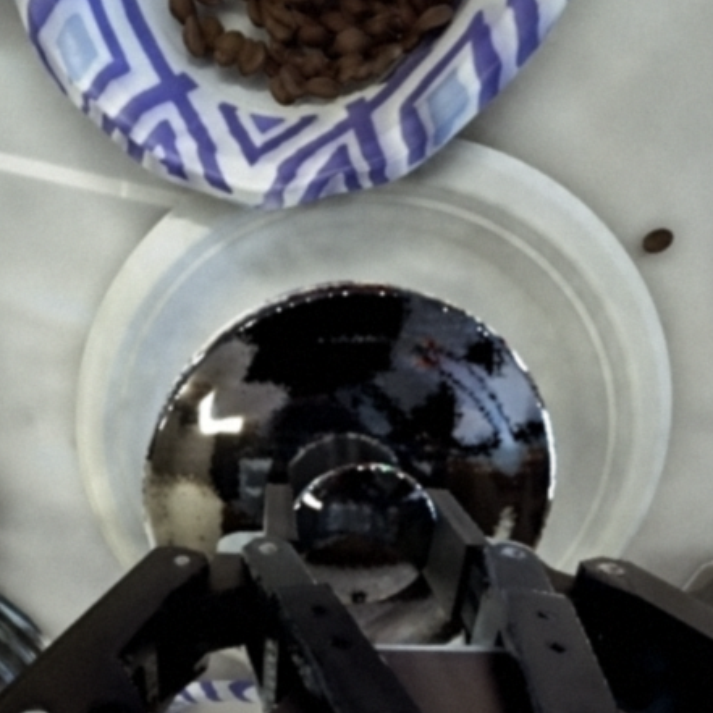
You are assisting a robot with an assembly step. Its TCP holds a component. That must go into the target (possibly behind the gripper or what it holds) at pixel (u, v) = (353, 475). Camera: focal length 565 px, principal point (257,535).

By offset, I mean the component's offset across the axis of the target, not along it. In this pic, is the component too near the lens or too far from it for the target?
Too near

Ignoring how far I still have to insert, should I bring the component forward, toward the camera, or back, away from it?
I should bring it back.

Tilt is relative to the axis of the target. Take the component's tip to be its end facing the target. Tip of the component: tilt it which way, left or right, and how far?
9° to the right

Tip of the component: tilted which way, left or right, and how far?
9° to the left

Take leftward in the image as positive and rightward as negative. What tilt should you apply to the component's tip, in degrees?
-9°

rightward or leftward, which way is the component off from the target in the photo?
leftward

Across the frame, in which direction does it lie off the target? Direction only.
left

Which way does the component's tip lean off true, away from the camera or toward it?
Away

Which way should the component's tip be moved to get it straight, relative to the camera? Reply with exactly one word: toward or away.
toward
